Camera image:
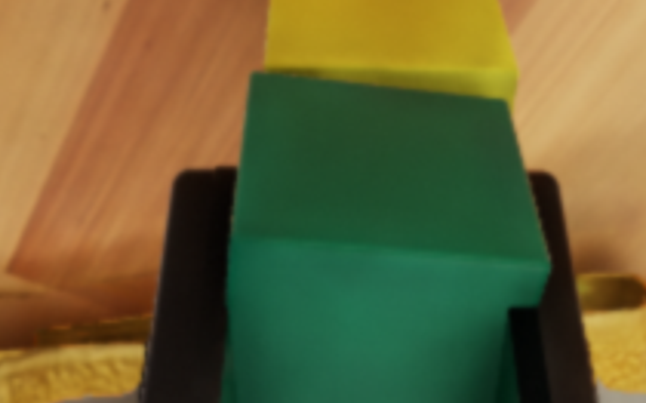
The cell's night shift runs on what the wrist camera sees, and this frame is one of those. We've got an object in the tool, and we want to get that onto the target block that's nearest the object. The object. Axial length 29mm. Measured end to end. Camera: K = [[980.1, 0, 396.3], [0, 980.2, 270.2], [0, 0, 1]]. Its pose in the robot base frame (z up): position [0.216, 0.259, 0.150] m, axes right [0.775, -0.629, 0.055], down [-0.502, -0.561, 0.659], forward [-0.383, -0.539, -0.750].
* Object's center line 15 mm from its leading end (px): (367, 269)
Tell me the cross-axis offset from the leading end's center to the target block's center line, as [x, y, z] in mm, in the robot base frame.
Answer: [2.3, -1.8, 0.0]
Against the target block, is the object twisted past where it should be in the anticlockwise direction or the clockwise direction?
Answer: clockwise
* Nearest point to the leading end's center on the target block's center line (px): (388, 186)
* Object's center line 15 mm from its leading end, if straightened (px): (368, 269)
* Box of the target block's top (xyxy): [261, 64, 521, 265]
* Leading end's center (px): (363, 188)
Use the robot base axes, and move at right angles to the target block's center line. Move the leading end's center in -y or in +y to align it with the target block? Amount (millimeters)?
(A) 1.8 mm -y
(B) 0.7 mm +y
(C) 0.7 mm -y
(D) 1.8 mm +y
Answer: A
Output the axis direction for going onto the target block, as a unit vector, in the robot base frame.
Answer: [0.00, 0.00, -1.00]
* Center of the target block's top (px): (387, 173)
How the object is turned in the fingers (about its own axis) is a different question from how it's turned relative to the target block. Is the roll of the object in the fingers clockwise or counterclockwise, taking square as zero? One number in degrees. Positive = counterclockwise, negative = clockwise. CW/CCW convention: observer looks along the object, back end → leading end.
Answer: -7
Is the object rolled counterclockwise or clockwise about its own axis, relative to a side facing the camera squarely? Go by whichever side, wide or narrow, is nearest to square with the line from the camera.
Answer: Clockwise
